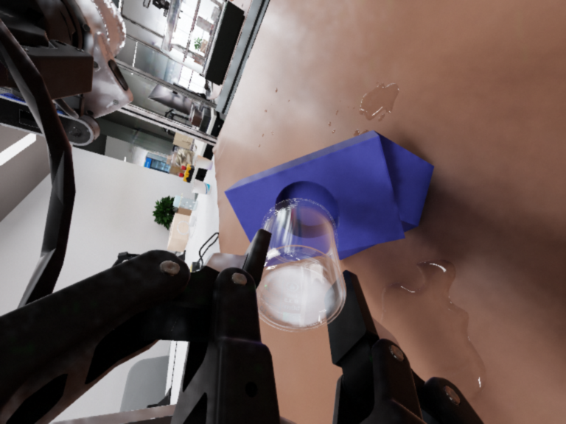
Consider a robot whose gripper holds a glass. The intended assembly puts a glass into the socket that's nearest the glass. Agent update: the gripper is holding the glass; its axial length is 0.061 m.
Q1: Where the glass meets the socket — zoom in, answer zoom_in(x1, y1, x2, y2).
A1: zoom_in(180, 110, 400, 330)
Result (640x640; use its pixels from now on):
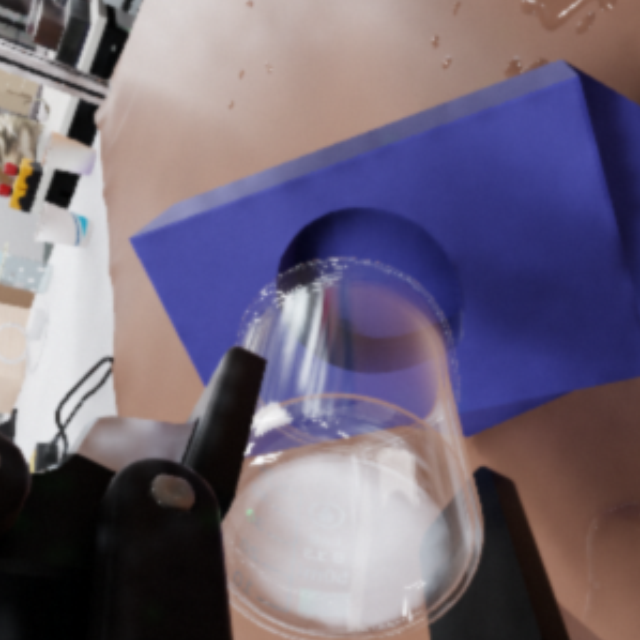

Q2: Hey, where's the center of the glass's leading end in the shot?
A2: (350, 361)

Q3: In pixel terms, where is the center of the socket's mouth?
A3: (370, 299)

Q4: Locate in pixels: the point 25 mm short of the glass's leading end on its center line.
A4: (349, 423)

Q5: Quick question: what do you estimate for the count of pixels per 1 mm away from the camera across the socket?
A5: 3.3

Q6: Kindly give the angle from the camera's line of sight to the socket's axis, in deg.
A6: 26

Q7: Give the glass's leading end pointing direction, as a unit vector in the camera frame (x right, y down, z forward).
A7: [0.08, -0.40, 0.91]

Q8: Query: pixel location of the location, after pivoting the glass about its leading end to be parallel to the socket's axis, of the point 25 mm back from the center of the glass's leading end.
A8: (330, 425)

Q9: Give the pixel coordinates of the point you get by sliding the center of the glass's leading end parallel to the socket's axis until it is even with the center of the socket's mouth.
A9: (370, 299)

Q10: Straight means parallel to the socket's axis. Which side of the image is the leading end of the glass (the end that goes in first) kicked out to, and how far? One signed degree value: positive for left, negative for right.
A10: 8°

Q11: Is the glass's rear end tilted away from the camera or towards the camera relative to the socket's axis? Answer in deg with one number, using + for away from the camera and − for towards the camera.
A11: -4

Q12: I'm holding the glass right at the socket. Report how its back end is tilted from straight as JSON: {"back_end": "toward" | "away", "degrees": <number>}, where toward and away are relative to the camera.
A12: {"back_end": "toward", "degrees": 4}

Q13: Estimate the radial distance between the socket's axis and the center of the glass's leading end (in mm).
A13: 0.2

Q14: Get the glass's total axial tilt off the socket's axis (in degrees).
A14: 9
